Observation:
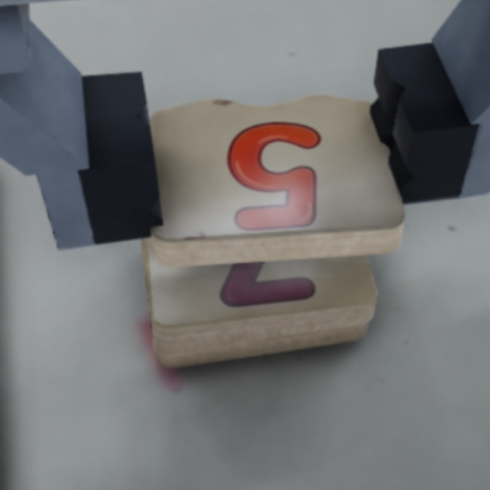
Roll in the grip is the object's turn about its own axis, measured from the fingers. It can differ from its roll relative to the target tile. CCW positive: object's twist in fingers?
-5°
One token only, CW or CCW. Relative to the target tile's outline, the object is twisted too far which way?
CW
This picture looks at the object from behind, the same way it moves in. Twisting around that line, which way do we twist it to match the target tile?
Counterclockwise.
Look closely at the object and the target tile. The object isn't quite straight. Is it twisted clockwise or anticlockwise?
clockwise
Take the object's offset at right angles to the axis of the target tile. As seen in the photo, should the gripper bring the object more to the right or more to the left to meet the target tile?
It should bring it more to the left.
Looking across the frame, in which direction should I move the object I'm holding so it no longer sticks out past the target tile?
To the left.
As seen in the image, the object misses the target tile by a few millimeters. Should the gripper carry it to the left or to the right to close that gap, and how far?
To the left, 2 mm
